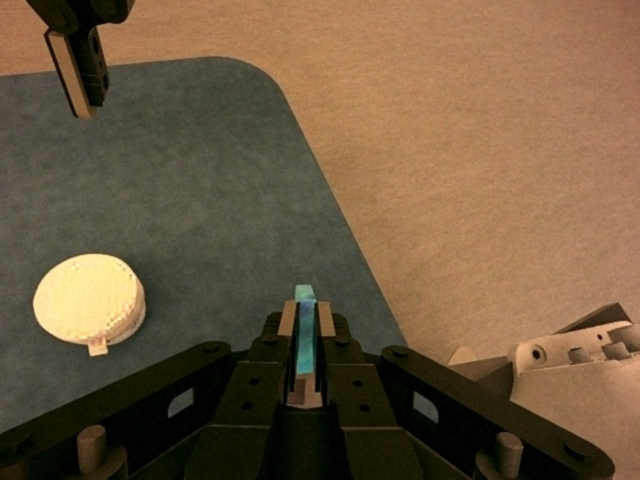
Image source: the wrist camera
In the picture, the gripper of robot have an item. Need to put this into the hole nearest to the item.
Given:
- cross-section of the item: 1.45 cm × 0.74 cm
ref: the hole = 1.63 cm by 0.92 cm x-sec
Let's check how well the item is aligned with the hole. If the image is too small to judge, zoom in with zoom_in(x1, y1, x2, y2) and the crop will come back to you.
zoom_in(240, 260, 410, 430)
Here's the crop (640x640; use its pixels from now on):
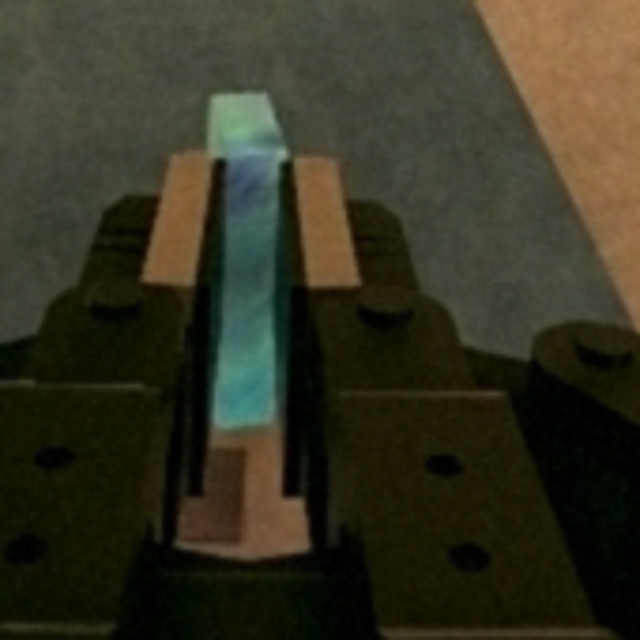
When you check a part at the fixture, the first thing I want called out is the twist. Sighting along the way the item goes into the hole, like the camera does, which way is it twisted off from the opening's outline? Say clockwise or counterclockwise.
counterclockwise
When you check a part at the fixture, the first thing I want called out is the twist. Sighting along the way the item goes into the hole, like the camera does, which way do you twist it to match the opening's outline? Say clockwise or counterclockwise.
clockwise
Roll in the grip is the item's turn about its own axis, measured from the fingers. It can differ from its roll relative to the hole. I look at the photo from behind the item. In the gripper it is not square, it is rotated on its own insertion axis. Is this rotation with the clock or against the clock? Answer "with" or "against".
against
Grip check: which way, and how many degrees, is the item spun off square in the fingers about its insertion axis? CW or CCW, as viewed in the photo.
CCW 11.3°
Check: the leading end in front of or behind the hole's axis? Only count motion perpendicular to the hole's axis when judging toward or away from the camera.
behind
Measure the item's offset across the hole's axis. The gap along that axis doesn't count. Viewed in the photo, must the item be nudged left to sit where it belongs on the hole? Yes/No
Yes
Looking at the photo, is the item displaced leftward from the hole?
No
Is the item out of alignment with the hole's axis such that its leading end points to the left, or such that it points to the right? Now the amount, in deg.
right, 1.4°
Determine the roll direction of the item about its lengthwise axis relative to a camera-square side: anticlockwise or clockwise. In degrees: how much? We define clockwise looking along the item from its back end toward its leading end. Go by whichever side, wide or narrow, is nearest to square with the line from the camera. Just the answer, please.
anticlockwise, 11.6°
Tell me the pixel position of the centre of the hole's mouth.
(214, 493)
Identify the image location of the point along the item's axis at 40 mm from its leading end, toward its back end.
(247, 136)
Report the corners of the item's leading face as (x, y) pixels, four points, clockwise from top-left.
(201, 354), (253, 349), (272, 424), (217, 431)
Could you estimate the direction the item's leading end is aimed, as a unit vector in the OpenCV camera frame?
[-0.05, 0.92, 0.39]
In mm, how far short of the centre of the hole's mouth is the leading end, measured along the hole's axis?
14.1 mm
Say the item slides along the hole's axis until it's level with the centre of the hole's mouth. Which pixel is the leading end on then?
(230, 465)
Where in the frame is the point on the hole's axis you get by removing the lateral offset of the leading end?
(219, 414)
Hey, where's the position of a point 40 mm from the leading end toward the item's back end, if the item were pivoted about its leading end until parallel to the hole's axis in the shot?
(254, 138)
